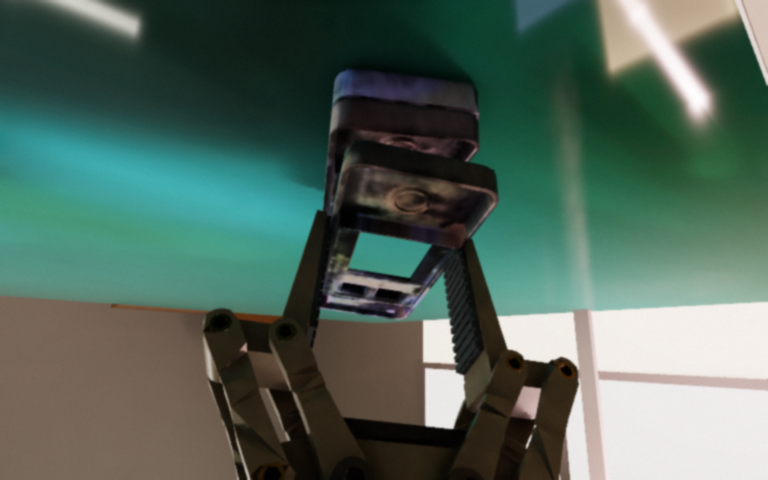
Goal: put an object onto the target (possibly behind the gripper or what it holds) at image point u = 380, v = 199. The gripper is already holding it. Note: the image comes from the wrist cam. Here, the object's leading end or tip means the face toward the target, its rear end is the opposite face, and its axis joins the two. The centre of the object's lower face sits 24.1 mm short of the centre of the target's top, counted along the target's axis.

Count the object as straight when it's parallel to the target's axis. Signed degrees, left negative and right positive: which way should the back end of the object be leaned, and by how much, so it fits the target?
+3°

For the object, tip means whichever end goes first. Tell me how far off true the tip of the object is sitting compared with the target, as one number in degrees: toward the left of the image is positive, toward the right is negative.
-3°

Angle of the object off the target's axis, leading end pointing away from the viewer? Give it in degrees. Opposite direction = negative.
17

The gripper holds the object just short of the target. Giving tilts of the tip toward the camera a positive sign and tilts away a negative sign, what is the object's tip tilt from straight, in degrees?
-17°

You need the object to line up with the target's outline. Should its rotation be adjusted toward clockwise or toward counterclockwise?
It should be adjusted toward counterclockwise.

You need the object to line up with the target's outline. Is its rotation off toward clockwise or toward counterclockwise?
It's off toward clockwise.

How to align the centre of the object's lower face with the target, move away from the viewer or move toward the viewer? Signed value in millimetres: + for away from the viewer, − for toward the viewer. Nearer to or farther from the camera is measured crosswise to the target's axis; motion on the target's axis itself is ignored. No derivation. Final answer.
3.9

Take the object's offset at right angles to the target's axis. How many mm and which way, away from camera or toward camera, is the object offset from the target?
3.9 mm toward the camera.

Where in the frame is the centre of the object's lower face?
x=385, y=243

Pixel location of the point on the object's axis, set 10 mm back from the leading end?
x=384, y=261

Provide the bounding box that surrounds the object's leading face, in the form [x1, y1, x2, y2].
[315, 134, 502, 302]

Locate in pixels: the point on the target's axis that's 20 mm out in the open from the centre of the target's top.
x=379, y=237

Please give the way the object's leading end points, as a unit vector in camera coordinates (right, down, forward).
[0.06, -0.85, 0.53]

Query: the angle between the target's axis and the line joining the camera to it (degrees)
69

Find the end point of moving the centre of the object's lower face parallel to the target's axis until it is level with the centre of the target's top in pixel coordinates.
x=386, y=196

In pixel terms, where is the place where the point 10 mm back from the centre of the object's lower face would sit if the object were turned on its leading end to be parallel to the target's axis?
x=385, y=264
